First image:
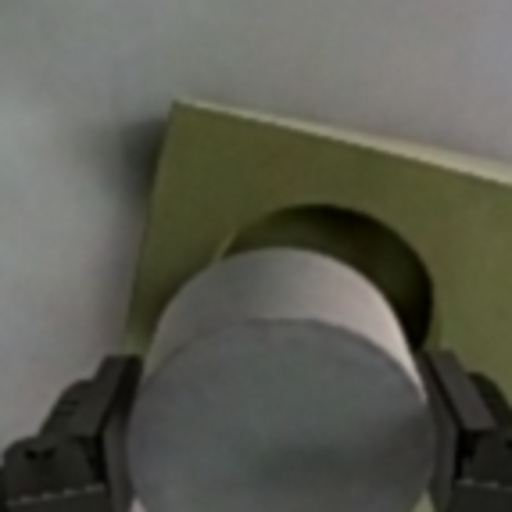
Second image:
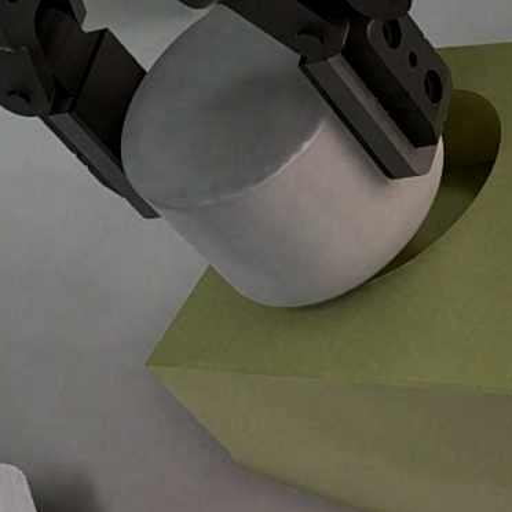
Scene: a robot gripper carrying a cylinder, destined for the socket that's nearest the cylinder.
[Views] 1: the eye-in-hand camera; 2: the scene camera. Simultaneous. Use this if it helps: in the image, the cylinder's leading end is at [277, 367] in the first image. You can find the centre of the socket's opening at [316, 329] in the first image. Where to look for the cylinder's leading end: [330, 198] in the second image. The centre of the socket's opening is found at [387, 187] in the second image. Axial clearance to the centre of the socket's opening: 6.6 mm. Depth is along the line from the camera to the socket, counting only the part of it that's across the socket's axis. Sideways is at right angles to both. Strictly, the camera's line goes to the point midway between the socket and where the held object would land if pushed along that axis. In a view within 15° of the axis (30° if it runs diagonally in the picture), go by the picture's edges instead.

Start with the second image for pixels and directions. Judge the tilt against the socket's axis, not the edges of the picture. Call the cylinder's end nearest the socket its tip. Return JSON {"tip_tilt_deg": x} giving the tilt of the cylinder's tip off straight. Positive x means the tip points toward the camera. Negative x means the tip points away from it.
{"tip_tilt_deg": -10}
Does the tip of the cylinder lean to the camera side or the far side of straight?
It leans to the far side, by 10°.
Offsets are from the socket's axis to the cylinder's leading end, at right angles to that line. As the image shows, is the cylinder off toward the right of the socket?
No
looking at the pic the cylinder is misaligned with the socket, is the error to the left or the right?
to the left
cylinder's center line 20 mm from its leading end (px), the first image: [279, 413]
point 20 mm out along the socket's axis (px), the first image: [311, 355]
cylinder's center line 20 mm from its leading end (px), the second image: [278, 142]
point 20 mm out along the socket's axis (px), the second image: [333, 122]
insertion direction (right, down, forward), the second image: [0.58, 0.66, 0.48]
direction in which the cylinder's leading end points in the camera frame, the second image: [0.53, 0.56, 0.63]
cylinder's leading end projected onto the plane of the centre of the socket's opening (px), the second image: [348, 218]
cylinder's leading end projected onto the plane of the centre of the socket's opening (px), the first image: [281, 358]
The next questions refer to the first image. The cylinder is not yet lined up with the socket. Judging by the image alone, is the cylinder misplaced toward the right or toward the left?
Toward the left
